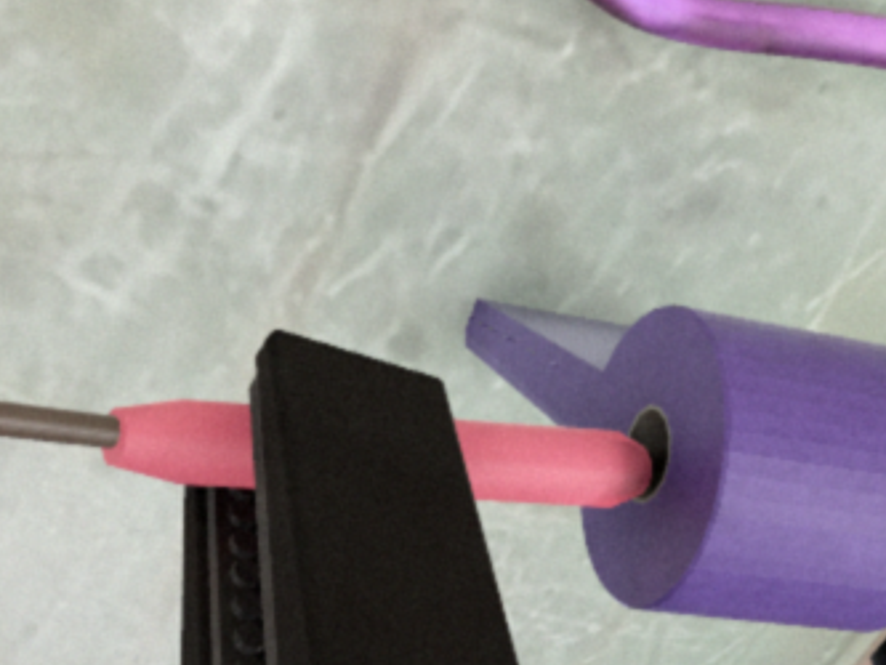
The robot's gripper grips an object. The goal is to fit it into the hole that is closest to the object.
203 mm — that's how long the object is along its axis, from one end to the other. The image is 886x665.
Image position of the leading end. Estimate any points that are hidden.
(633, 470)
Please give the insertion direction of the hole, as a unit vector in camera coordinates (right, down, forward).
[0.90, 0.17, 0.40]
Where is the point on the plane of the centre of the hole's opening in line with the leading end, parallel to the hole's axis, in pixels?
(653, 473)
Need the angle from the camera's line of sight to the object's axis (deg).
46 degrees
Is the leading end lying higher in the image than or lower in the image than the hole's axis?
Lower
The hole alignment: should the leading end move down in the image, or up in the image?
Up
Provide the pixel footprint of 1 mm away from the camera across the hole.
3.5
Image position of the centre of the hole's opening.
(646, 454)
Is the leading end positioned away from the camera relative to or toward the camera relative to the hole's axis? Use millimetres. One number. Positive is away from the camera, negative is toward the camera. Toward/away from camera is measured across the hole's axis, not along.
-3
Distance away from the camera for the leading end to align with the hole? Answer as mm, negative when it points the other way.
3
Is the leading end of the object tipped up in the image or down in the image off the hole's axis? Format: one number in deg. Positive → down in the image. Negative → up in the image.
-2
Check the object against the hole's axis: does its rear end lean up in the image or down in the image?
Down
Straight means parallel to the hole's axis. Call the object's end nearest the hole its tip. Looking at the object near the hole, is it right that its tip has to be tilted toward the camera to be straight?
Yes
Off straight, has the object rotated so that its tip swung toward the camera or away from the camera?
Away from the camera
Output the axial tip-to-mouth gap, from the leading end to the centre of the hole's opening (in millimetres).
3 mm
